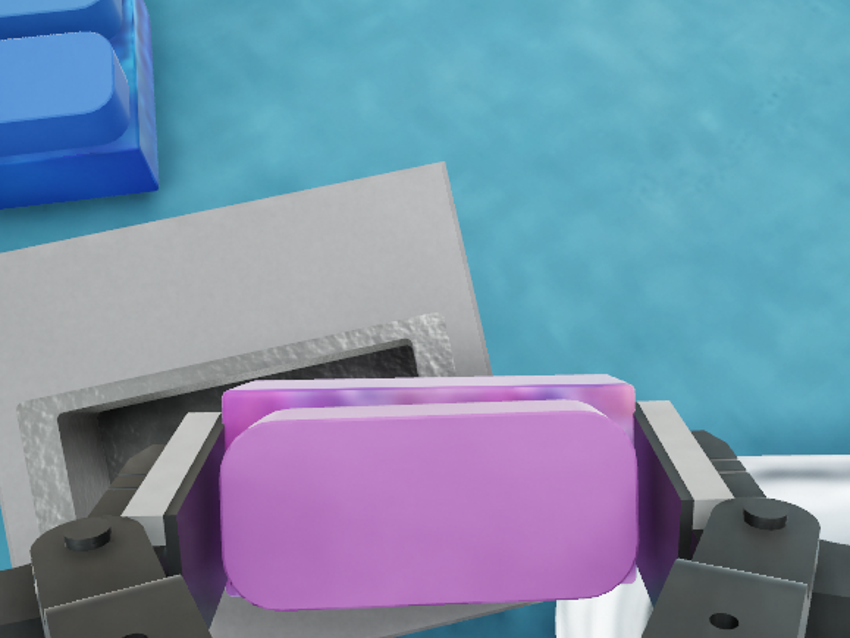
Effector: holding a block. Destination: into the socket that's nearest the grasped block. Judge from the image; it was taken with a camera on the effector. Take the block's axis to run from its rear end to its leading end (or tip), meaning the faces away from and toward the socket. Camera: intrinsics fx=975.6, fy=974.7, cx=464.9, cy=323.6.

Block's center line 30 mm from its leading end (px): (435, 501)
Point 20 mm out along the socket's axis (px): (232, 473)
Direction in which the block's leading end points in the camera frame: [-0.05, -0.02, 1.00]
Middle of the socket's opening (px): (253, 465)
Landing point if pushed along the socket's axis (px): (432, 464)
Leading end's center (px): (432, 467)
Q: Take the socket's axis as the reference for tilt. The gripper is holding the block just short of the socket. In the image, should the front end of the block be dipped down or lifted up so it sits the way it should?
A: down
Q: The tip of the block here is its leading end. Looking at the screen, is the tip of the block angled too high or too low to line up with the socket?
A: Too high
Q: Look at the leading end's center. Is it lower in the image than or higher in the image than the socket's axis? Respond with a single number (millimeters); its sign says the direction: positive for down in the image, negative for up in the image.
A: 0.0
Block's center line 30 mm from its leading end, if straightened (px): (436, 481)
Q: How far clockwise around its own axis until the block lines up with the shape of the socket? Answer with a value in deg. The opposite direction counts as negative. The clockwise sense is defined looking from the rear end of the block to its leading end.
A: -11
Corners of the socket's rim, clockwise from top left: (55, 413), (410, 336), (449, 514), (91, 597)
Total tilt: 5°
